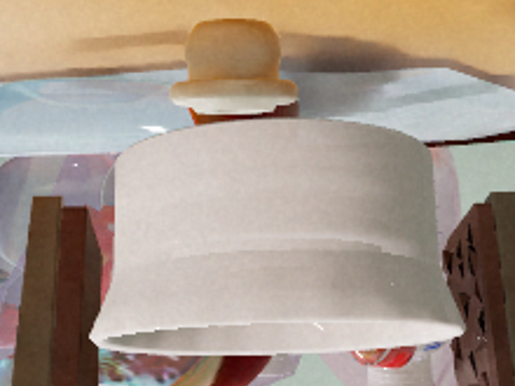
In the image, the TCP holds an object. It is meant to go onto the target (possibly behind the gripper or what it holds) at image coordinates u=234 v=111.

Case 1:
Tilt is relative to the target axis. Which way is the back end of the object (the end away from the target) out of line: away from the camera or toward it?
Toward it
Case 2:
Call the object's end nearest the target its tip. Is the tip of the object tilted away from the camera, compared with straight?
Yes
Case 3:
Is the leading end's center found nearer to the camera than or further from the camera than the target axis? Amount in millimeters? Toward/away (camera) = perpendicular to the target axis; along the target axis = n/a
Hard to tell from this view: probably between 10.0 mm nearer and 9.0 mm further. I'd look again from closer, or from another side.
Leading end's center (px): (274, 164)
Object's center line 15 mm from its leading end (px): (277, 276)
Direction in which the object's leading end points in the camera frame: [-0.03, -0.97, 0.25]
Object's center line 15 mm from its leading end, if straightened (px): (276, 277)
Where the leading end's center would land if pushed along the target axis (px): (273, 110)
